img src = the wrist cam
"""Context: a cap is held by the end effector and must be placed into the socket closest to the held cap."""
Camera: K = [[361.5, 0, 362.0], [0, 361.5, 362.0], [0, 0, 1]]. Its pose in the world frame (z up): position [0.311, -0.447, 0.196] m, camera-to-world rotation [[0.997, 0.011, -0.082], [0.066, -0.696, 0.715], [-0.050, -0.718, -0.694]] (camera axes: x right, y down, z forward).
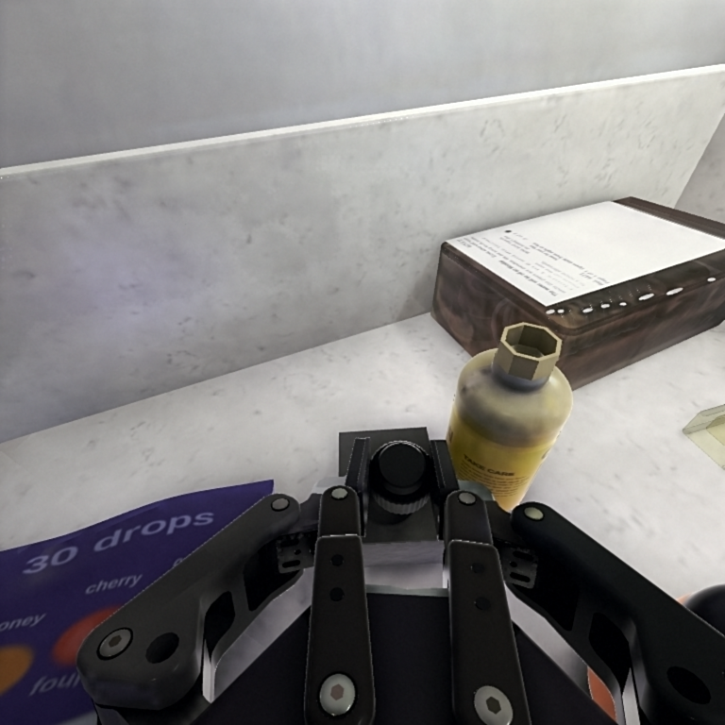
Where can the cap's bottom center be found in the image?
(400, 482)
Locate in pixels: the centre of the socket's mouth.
(386, 493)
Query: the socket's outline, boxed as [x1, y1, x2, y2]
[355, 466, 417, 525]
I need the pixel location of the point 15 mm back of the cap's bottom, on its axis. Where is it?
(401, 469)
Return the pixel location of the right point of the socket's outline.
(417, 495)
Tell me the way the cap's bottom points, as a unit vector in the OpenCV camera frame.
[0.07, 0.61, 0.79]
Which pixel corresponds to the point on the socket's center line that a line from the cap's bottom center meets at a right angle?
(386, 475)
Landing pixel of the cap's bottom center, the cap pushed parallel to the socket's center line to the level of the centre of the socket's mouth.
(399, 500)
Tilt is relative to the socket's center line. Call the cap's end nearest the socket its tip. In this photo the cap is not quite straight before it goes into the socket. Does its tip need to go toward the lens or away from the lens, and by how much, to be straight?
Toward the lens, 8°
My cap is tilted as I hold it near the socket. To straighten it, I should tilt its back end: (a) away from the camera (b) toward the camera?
a
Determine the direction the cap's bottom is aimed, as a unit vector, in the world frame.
[0.01, 0.15, -0.99]
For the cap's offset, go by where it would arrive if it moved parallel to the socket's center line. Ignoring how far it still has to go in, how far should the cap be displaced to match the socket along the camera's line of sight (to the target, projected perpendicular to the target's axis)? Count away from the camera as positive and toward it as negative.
+2.9 mm
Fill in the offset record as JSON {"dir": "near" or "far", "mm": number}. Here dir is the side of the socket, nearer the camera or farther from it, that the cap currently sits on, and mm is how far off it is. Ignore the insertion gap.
{"dir": "near", "mm": 2.9}
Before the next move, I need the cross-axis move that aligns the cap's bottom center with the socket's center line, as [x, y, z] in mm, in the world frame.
[-6.3, 3.0, 0.0]
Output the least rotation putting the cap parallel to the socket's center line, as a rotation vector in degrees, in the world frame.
[-8, 0, 0]
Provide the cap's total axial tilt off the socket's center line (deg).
8°
